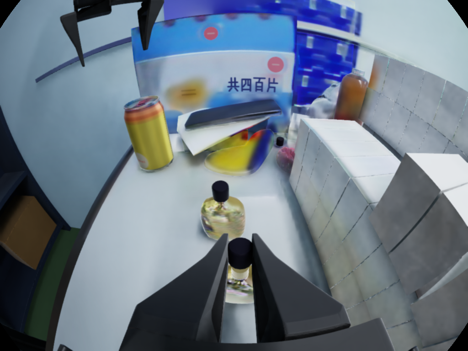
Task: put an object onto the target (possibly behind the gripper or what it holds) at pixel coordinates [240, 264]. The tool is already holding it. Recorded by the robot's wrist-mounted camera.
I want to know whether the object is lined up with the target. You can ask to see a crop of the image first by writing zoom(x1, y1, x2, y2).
zoom(180, 210, 280, 310)
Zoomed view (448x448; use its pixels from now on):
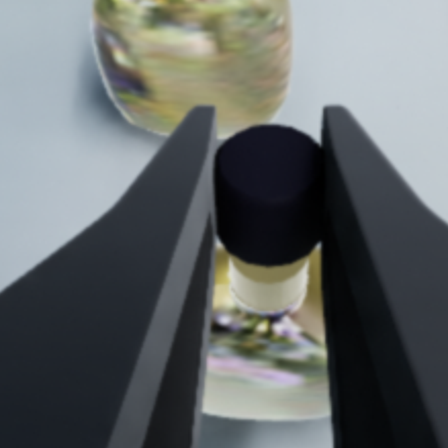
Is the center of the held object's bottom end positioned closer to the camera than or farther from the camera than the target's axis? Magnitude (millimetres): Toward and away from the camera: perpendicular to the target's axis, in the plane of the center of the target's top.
Farther, 2 mm
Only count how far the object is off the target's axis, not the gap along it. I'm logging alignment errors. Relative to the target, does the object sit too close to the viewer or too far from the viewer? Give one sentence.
It sits too far from the viewer.
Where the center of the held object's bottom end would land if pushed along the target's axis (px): (269, 234)
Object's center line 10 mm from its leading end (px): (270, 179)
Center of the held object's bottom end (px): (269, 225)
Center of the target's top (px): (269, 246)
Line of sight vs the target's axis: 23°
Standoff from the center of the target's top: 3 mm
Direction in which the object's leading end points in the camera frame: [0.01, 0.89, 0.45]
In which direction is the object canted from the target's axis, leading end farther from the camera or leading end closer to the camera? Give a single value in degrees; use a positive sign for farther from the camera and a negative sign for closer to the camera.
-13
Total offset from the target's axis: 2 mm
